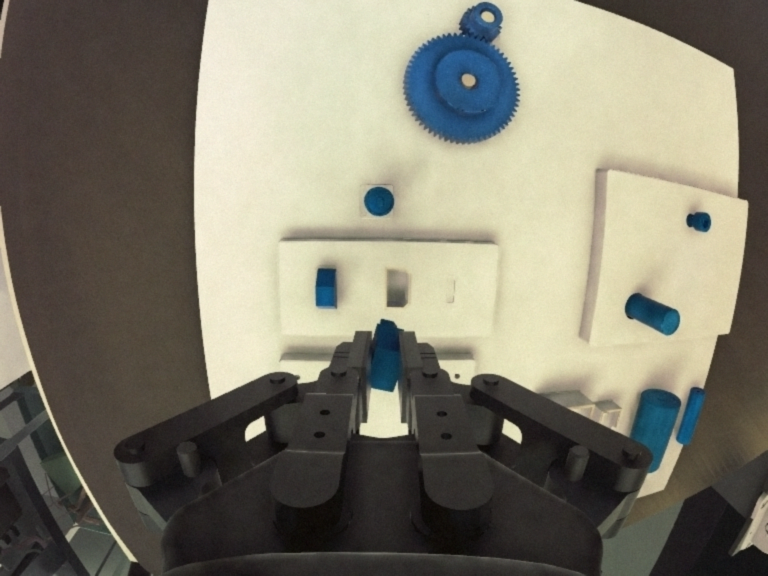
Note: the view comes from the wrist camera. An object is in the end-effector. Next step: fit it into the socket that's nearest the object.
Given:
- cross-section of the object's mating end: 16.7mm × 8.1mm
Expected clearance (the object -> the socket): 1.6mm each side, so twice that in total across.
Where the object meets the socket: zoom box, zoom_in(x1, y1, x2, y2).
zoom_in(290, 220, 460, 390)
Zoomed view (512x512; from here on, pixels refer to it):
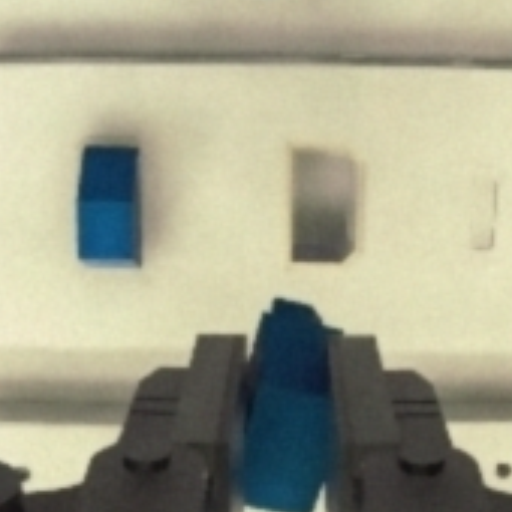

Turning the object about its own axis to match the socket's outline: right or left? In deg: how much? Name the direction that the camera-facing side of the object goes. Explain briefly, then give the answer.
Across its leading end, its midline runs from (260, 342) to (311, 353)
Matched to the socket, that would run from (259, 347) to (312, 348)
So it's rolled about 13° right
So: Left, 13°

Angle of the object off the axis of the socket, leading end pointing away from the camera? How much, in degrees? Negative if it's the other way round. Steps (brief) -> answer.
Leading end at (285, 347)
20 mm back along its center line: (285, 428)
If it were straight, that would be at (295, 398)
The difference has a component of 28.2 px away from the camera
At about 6.75 px/mm, that's 28.2 / 6.75 = 4.2 mm
Its tail end leans asin(4.2 / 20) = 12° that way, so its leading end points towards the camera
So: -12

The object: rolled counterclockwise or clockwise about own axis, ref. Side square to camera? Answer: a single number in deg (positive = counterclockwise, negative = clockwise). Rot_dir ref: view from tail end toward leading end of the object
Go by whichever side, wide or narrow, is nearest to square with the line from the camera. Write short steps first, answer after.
Across its leading end, its midline runs from (260, 342) to (311, 353)
Square to the camera, that would run from (259, 347) to (312, 347)
So it's rolled about 14° clockwise
So: -14

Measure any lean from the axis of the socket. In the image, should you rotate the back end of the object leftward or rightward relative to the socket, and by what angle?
Rightward, 7°

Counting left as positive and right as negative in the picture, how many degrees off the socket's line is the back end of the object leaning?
7°

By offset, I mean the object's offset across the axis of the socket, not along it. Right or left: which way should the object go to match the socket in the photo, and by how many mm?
Right, 12.1 mm

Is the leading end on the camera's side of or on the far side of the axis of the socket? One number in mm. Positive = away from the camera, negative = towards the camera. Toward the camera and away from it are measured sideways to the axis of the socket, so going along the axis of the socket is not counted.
12.1

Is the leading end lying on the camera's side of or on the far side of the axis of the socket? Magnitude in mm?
Far side, 12.1 mm
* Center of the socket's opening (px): (324, 206)
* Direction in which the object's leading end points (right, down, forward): [0.01, -0.45, 0.89]
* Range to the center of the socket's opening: 20.1 cm
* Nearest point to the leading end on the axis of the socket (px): (343, 251)
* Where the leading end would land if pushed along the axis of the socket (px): (275, 289)
